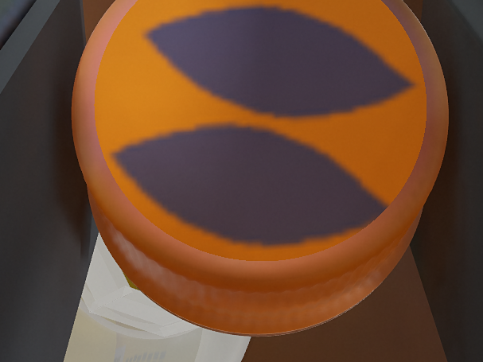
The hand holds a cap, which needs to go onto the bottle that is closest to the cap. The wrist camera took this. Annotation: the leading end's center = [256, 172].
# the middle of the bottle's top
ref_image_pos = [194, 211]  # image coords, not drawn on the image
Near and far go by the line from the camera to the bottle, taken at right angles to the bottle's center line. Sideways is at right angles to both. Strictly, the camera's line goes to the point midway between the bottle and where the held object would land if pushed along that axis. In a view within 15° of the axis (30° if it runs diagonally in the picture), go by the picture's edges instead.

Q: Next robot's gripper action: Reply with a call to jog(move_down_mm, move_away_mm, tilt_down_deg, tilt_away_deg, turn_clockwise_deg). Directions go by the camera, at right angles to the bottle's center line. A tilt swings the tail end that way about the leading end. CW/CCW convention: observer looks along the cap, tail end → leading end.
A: jog(0.2, 1.0, 14, 18, 0)

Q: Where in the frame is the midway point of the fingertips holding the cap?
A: [255, 102]

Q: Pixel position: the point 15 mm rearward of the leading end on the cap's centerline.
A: [259, 119]

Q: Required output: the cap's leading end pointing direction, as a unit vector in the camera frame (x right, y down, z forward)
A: [-0.02, 0.26, 0.96]

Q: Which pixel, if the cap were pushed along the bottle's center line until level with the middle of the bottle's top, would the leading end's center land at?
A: [187, 213]

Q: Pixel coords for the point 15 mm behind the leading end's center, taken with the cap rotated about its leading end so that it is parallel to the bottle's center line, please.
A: [325, 130]
